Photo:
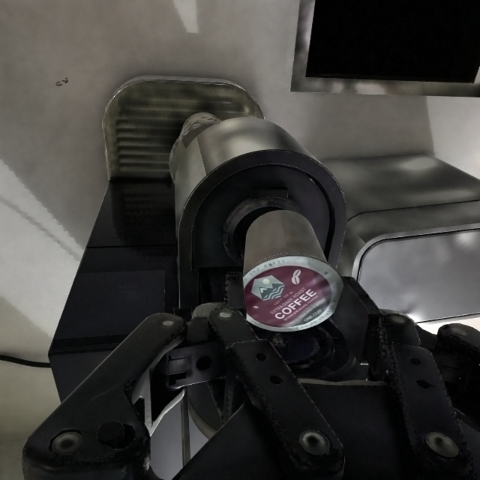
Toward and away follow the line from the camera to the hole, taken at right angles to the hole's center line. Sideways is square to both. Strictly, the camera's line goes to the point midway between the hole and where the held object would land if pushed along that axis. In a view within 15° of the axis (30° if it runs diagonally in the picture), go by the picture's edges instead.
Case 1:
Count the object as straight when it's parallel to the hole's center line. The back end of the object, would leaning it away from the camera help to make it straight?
No

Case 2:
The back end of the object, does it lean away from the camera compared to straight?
Yes

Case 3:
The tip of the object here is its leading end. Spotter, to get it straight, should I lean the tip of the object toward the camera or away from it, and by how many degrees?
Away from the camera, 3°

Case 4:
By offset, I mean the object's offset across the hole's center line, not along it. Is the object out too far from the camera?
No

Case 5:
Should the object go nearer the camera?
No

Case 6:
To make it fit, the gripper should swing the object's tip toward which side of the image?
Left

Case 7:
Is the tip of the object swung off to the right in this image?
Yes.
